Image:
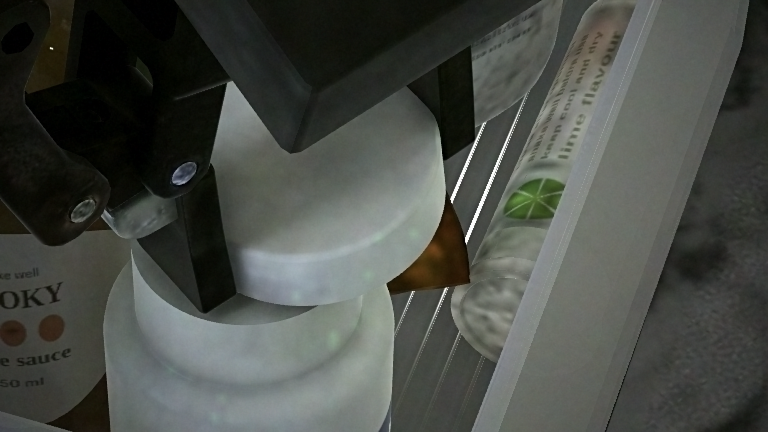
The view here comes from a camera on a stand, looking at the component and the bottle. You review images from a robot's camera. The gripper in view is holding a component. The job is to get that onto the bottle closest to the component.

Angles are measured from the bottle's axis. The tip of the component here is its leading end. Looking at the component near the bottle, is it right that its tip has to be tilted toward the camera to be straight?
Yes
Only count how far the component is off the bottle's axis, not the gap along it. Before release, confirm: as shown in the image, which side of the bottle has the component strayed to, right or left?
Right
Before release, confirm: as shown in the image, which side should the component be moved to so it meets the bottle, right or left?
Left
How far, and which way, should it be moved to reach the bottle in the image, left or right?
11.3 mm left
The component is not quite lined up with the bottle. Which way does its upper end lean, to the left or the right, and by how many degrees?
To the left, 5°
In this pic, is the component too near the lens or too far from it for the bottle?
Too far
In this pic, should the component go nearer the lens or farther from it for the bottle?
Nearer
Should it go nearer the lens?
Yes
